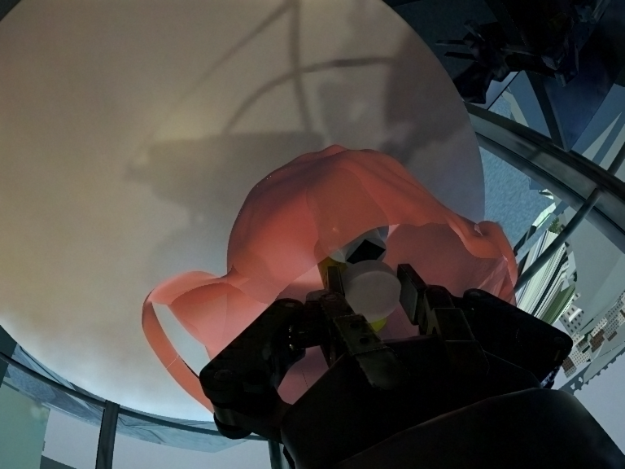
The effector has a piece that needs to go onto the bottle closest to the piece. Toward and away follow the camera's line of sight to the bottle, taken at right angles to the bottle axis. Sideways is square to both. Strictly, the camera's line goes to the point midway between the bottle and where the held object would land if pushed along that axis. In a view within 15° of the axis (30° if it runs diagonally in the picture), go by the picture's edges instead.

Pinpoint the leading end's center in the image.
[366, 287]
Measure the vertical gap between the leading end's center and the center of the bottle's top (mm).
27.3 mm
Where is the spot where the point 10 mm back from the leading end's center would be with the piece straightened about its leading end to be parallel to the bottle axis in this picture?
[371, 299]
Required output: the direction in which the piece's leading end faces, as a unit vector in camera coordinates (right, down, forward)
[-0.07, -0.40, 0.91]
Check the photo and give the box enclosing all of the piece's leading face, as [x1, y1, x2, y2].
[335, 259, 396, 311]
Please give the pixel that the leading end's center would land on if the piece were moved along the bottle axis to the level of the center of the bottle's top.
[353, 258]
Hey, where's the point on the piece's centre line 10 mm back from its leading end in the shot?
[370, 296]
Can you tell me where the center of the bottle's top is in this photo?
[366, 255]
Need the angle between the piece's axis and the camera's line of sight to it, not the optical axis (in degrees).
38°
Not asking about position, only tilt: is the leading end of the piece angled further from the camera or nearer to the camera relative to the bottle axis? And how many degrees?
further, 14°
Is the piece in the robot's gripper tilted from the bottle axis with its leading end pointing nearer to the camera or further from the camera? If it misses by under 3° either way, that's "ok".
further
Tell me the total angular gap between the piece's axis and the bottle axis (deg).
14°
